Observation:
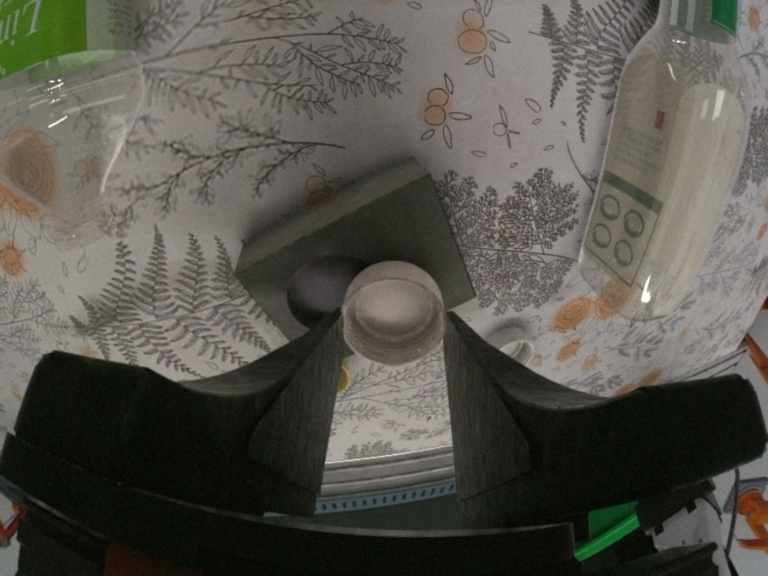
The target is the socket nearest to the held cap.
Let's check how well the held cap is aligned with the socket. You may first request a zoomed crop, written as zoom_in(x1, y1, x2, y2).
zoom_in(240, 160, 540, 460)
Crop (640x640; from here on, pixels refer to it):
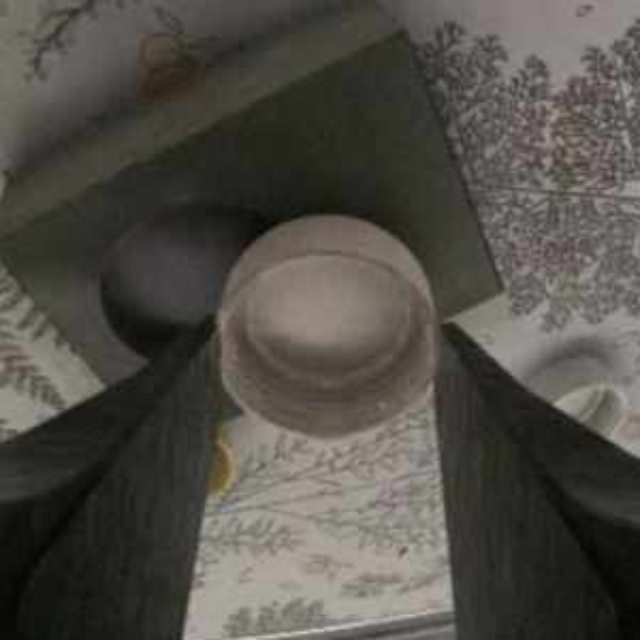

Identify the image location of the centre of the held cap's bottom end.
(327, 306)

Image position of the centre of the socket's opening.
(203, 292)

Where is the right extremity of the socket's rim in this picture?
(304, 269)

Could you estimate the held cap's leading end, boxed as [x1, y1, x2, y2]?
[226, 212, 428, 389]

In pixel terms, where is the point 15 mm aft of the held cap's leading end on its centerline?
(326, 348)

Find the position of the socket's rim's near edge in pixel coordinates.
(178, 205)

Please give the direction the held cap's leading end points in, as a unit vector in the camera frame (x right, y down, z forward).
[0.04, -0.45, 0.89]

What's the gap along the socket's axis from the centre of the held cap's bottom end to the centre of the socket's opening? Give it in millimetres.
7.4 mm

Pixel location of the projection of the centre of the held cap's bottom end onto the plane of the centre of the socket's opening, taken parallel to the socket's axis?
(320, 284)

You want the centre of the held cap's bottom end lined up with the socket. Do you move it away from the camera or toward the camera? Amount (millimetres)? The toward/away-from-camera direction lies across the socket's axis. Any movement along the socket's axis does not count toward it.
Toward, 4.6 mm

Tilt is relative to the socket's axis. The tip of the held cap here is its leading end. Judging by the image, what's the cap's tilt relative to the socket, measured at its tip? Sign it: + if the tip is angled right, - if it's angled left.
11°

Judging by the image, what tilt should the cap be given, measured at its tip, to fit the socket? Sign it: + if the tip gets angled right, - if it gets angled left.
-11°

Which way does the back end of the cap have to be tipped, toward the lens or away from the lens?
Away from the lens
